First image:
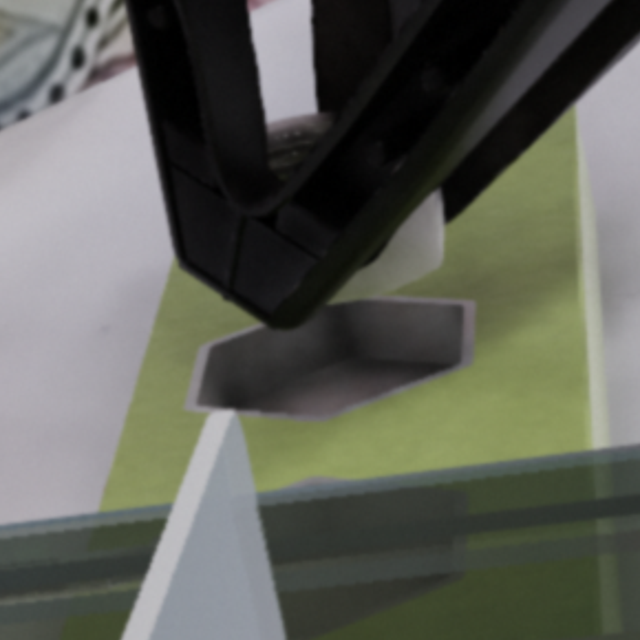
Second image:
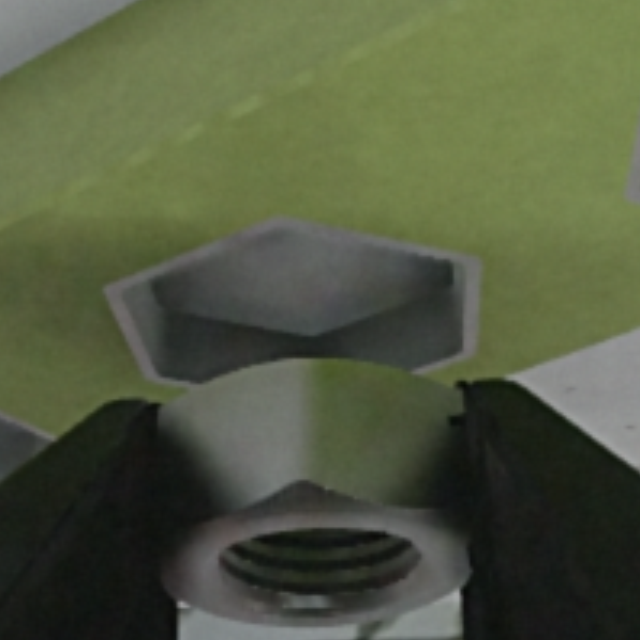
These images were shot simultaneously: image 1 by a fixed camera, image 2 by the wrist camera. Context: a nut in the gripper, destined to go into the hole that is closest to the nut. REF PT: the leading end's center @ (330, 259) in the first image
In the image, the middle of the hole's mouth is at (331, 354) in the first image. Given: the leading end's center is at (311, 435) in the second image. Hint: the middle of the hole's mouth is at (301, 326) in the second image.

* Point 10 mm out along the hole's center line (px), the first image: (312, 268)
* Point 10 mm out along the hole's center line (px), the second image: (307, 434)
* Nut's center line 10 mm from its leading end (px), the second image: (317, 551)
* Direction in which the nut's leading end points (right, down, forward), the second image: [-0.04, -0.65, 0.76]
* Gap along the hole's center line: 11.4 mm
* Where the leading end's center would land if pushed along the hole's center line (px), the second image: (304, 308)
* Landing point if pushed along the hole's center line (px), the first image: (352, 358)

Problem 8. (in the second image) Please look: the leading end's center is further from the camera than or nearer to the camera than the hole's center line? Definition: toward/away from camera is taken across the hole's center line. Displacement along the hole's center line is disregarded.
Nearer

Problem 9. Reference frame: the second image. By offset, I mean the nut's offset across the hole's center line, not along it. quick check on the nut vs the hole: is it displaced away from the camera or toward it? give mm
toward the camera, 3.0 mm

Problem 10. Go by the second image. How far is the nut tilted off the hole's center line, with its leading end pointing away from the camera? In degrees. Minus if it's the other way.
7

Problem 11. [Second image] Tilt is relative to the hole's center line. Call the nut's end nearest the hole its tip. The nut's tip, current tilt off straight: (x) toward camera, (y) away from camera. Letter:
y

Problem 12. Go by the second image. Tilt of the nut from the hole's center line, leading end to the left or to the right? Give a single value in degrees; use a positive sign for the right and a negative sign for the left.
1
